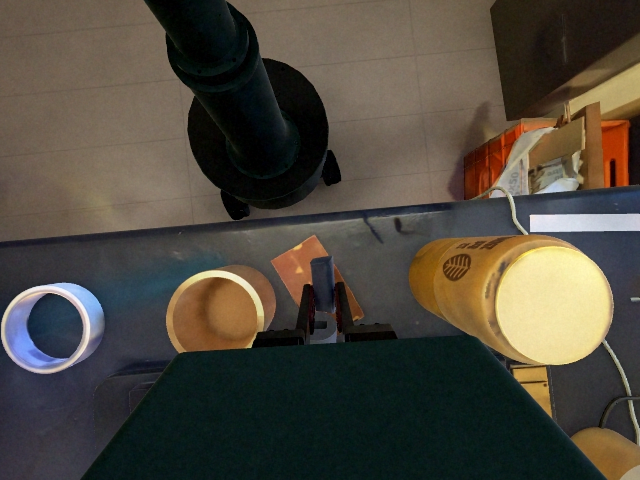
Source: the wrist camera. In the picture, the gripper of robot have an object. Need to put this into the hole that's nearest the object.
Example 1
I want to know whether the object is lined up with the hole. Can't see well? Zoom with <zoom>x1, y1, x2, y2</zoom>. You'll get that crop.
<zoom>270, 250, 380, 360</zoom>
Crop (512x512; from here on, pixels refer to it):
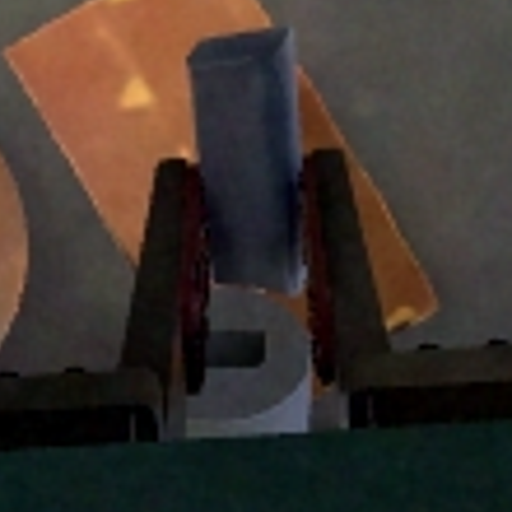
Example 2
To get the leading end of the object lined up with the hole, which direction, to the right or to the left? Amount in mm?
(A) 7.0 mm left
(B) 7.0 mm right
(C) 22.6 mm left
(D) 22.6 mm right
A
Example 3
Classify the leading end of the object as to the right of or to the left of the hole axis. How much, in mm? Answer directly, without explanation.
Right, 7.0 mm
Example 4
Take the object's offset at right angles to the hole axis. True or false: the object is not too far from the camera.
True
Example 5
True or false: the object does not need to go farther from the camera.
False
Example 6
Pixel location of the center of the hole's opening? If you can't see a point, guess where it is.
[219, 348]
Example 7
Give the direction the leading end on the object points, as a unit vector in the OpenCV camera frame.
[0.08, 0.89, 0.45]
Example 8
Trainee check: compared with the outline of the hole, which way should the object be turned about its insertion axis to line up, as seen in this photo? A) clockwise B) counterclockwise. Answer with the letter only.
B
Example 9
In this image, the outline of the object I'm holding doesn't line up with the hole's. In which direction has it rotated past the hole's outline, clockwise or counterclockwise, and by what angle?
Clockwise, 19.0°.
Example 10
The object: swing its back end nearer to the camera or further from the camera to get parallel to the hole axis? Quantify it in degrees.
Further, 0.3°
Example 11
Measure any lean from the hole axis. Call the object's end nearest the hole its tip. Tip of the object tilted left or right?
Right
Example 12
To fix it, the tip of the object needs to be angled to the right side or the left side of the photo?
It needs to be angled to the left side.
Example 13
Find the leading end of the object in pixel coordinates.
[257, 280]
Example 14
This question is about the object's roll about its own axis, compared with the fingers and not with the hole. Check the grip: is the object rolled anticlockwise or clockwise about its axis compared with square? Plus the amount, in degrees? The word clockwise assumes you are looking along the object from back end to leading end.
Clockwise, 19.3°
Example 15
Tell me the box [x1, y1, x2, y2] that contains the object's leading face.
[207, 258, 308, 304]
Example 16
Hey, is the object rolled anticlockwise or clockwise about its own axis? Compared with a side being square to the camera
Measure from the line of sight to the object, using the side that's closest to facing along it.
Clockwise
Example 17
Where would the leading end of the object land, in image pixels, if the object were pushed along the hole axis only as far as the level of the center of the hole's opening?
[256, 368]
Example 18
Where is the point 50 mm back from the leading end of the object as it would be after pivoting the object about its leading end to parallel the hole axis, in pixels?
[262, 41]
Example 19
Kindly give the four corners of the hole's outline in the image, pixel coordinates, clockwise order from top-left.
[174, 330], [265, 331], [267, 367], [171, 367]
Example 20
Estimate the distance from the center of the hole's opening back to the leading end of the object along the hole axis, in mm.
21.4 mm
